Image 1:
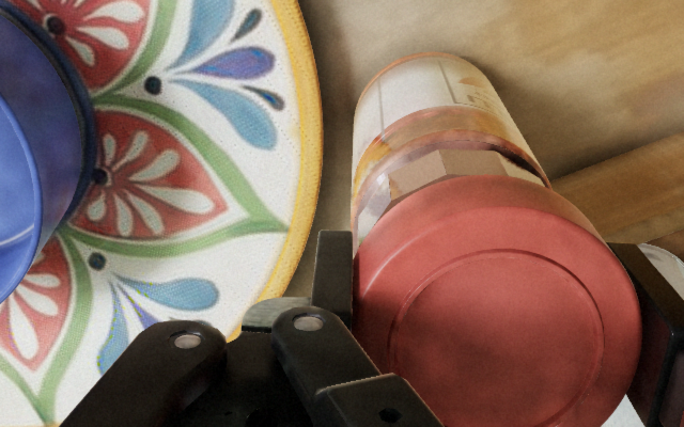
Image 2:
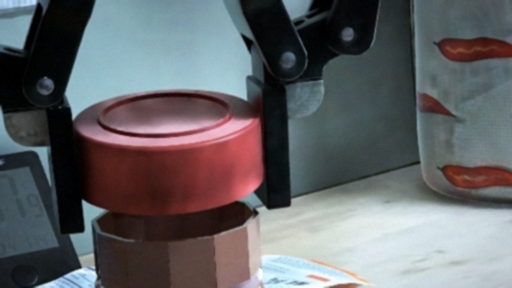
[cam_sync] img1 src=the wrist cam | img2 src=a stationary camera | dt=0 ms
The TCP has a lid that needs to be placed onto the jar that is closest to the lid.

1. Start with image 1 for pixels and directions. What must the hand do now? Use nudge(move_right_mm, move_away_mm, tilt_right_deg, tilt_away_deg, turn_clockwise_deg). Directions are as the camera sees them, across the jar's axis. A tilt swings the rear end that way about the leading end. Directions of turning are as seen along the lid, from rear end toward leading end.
nudge(-0.7, -0.5, -2, 6, 0)
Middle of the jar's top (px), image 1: (466, 276)
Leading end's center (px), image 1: (478, 304)
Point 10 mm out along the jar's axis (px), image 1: (473, 299)
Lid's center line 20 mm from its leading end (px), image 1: (496, 350)
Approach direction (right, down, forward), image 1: [0.01, -0.40, 0.91]
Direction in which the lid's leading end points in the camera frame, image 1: [0.00, -0.30, 0.95]
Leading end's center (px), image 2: (169, 178)
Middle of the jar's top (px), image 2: (175, 216)
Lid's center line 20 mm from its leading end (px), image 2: (165, 114)
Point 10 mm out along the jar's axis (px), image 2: (172, 184)
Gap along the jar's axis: 11.7 mm
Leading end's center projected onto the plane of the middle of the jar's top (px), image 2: (172, 216)
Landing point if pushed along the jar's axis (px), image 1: (470, 277)
